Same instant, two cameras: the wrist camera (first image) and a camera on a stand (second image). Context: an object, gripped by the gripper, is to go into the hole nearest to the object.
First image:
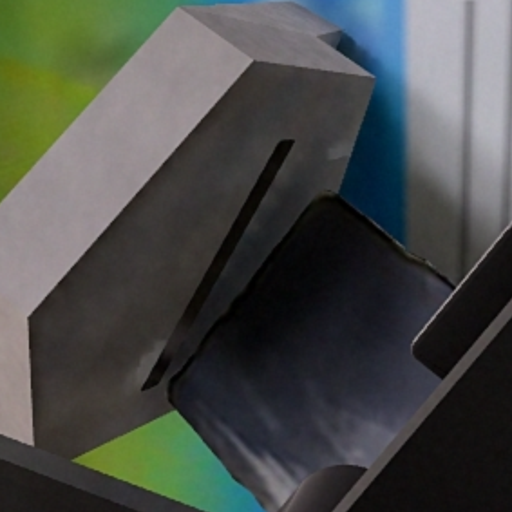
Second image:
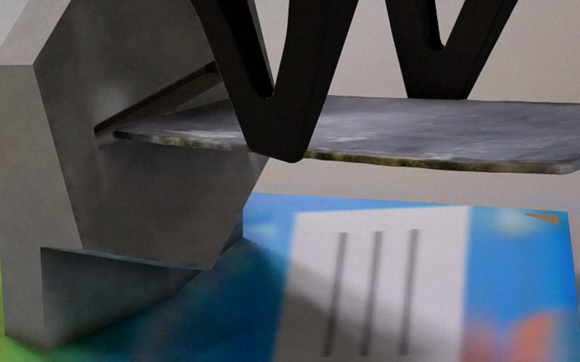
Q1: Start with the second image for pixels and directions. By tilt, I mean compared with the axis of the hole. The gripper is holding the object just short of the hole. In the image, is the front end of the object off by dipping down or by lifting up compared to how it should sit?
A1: up
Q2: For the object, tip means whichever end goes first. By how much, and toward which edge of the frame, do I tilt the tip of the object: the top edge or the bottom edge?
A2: 2.3° toward the bottom edge
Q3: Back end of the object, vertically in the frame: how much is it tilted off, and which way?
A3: 2.3°, down
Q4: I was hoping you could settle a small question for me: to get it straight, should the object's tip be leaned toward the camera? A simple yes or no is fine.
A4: Yes
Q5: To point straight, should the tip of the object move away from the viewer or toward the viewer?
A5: toward
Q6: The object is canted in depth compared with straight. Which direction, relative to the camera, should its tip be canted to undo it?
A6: Toward the camera
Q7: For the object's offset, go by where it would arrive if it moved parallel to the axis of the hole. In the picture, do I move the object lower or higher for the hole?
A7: Move it higher in the picture.
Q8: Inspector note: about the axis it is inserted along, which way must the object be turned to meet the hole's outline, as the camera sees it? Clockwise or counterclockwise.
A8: counterclockwise
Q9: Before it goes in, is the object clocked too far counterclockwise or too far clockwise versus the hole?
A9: clockwise
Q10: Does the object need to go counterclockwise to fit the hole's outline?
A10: Yes
